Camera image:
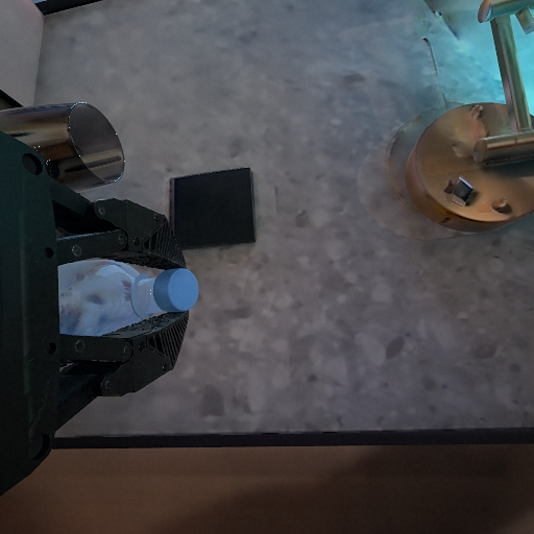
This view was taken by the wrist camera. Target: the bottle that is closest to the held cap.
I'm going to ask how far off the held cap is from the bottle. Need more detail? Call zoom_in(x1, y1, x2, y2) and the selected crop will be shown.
zoom_in(120, 220, 230, 330)
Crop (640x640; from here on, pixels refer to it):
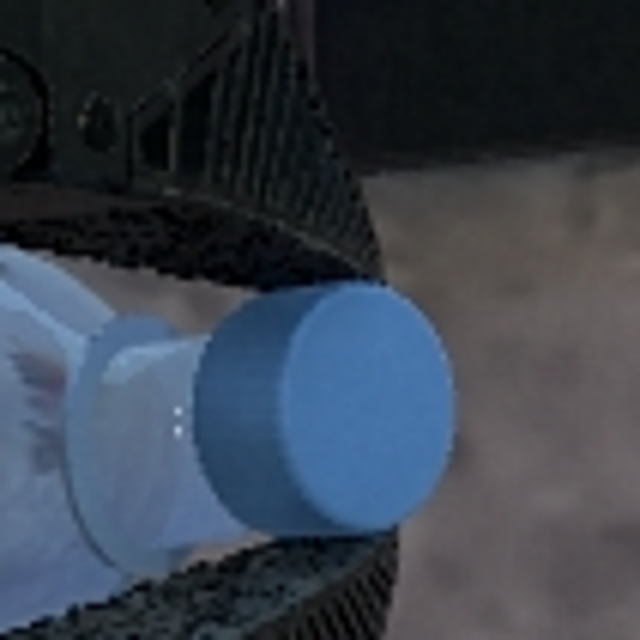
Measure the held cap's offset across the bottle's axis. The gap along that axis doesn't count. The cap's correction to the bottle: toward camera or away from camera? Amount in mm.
Toward camera, 2 mm.
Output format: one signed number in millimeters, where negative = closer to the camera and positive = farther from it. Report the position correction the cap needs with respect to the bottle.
-2
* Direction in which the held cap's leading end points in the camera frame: [-0.89, 0.10, 0.44]
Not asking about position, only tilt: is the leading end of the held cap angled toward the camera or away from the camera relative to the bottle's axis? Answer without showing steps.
Away
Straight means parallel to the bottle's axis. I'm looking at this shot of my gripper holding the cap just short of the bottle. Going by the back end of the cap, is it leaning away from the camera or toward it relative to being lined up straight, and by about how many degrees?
Toward the camera, 18°
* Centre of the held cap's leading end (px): [290, 413]
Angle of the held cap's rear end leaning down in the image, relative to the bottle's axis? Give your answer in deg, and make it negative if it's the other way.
+1
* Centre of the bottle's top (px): [228, 437]
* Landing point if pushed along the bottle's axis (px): [238, 418]
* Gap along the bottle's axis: 7 mm
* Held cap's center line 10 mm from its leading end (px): [351, 408]
